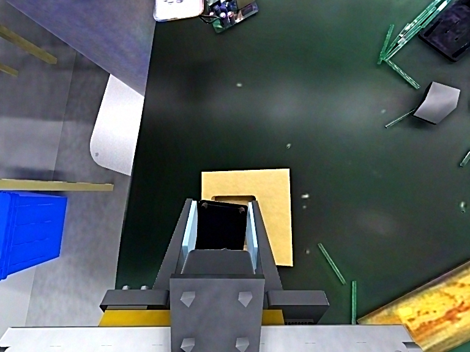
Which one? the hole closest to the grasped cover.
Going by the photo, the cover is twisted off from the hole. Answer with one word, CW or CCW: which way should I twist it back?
CCW
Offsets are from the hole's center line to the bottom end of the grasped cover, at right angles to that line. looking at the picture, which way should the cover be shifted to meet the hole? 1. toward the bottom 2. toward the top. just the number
2
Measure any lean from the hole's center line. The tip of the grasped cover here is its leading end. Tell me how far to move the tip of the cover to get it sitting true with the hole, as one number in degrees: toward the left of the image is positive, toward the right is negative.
-15°
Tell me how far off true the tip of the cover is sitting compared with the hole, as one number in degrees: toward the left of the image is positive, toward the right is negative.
15°
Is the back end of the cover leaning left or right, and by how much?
Right, 15°
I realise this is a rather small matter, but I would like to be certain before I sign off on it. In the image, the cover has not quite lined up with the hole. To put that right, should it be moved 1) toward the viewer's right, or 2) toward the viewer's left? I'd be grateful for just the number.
1
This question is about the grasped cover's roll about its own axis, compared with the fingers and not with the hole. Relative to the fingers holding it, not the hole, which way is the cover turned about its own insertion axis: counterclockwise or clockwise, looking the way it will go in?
Clockwise
